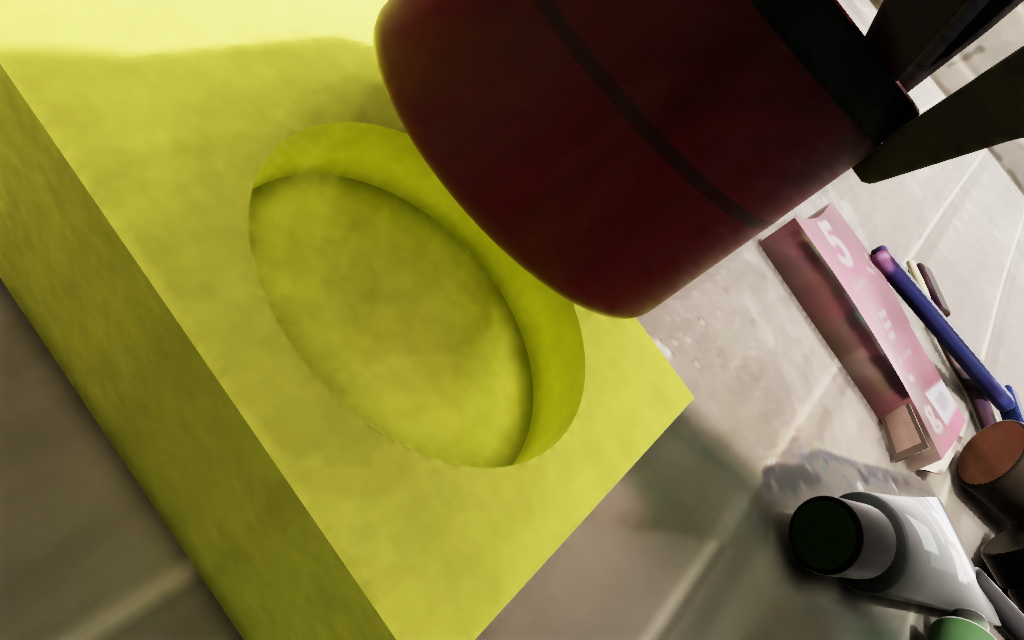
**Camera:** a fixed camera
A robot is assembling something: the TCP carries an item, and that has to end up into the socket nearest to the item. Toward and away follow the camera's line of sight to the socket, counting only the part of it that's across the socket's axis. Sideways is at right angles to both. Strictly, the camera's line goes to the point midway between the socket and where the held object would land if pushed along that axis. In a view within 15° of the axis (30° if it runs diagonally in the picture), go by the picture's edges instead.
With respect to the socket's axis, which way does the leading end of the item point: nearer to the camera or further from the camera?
nearer
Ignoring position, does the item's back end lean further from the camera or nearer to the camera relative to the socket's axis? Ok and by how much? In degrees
9° further
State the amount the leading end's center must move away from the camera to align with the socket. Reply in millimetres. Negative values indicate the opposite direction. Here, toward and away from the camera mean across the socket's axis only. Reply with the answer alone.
-14
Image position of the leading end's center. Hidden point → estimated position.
(524, 159)
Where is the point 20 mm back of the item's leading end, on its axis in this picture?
(614, 79)
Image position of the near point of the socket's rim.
(328, 390)
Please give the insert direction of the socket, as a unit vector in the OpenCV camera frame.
[-0.62, 0.50, 0.60]
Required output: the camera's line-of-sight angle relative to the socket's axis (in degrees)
51
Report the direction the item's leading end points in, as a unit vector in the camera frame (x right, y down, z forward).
[-0.70, 0.55, 0.46]
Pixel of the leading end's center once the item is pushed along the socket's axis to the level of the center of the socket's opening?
(453, 228)
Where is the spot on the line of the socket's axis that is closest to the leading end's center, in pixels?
(512, 212)
